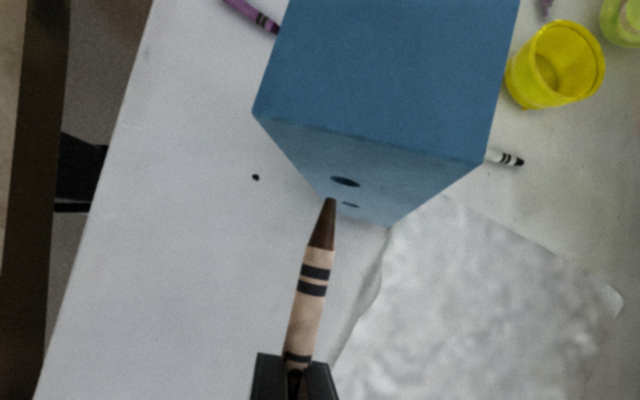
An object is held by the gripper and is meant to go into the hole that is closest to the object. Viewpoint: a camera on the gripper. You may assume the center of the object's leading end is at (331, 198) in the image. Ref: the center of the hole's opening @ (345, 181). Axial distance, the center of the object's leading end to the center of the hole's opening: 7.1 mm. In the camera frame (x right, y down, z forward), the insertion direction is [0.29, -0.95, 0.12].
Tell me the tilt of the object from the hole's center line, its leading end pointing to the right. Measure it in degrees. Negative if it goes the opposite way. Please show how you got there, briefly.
Leading end at (331, 198)
30 mm back along its center line: (306, 310)
If it were straight, that would be at (298, 308)
The difference has a component of 8.3 px to the right
At about 3.88 px/mm, that's 8.3 / 3.88 = 2.1 mm
Its tail end leans asin(2.1 / 30) = 4° that way, so its leading end points to the left
=> -4

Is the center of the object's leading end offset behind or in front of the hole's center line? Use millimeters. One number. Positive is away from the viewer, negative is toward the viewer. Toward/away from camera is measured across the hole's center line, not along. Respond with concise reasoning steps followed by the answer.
Leading end at (331, 198), hole at (345, 181)
Gap along the axis ≈ 7.1 mm
Pushed straight in, it lands at (338, 173)
Its miss has a component of 6.0 px toward the viewer
Scale that way ≈ 0.74 px/mm
Offset = 6.0 / 0.74 = 8.1 mm
=> -8.1
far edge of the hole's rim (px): (343, 184)
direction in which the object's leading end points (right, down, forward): [0.22, -0.97, 0.13]
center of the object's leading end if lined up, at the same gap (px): (338, 204)
